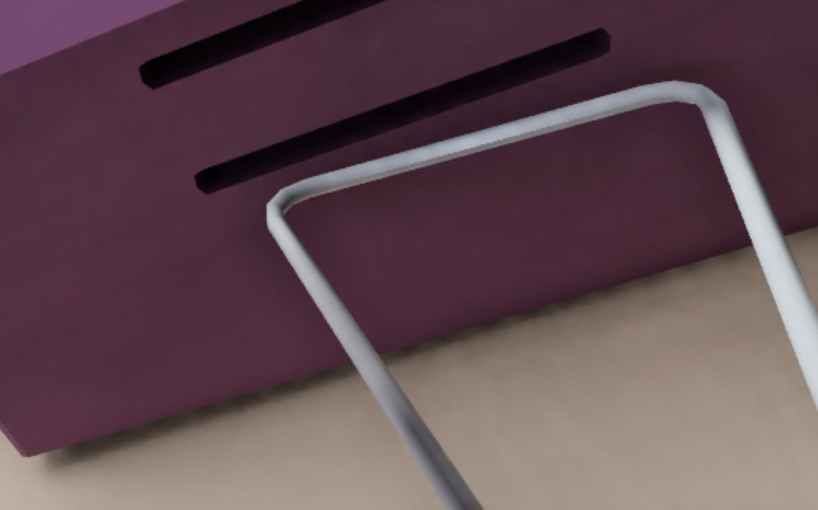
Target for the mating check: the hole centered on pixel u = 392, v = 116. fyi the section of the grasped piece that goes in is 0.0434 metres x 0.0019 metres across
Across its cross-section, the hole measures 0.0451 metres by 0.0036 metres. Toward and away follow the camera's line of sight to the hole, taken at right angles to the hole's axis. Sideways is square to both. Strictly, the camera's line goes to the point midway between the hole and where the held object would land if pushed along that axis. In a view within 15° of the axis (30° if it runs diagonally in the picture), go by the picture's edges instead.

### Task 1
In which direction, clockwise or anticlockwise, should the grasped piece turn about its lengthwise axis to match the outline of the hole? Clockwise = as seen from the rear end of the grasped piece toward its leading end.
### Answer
Anticlockwise
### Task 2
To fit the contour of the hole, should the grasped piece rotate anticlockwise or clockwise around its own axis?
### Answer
Anticlockwise
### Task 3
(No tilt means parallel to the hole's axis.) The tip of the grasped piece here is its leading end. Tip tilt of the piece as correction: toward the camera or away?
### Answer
As correction, the tip should be tilted 12.4° toward the camera.
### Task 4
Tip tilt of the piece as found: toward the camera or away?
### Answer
As found, the tip is tilted 12.4° away from the camera.
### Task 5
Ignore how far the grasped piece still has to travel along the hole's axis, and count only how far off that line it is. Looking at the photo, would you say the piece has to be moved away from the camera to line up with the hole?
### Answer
No
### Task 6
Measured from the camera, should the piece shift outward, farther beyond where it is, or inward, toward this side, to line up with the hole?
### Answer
Inward
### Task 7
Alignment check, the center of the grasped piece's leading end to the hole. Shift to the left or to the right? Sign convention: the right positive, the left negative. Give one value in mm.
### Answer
-5.1
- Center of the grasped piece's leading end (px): (464, 139)
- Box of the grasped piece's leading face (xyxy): [275, 80, 675, 192]
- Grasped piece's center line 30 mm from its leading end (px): (593, 328)
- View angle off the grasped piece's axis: 31.6°
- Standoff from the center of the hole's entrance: 3.5 mm
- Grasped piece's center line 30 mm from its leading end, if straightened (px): (622, 385)
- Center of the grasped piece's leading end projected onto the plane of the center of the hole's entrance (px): (452, 119)
